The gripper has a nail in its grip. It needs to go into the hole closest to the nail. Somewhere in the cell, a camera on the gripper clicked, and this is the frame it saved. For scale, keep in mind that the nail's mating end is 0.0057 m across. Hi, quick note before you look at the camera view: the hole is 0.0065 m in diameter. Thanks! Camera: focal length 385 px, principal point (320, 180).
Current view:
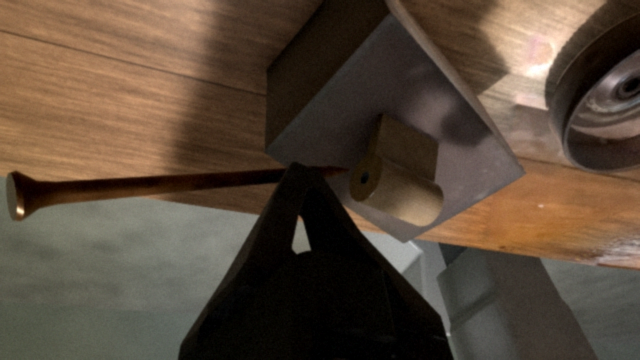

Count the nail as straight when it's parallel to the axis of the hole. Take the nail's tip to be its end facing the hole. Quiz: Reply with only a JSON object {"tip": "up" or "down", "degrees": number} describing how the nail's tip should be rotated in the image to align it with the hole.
{"tip": "down", "degrees": 17}
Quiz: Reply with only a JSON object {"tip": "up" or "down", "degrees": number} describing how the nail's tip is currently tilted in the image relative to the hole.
{"tip": "up", "degrees": 17}
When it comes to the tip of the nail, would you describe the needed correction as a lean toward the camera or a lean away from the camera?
Toward
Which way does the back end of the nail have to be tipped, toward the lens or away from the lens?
Away from the lens
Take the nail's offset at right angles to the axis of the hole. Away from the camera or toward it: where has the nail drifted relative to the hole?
Toward it
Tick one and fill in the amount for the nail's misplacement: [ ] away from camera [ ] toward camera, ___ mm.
Toward camera, 2.4 mm
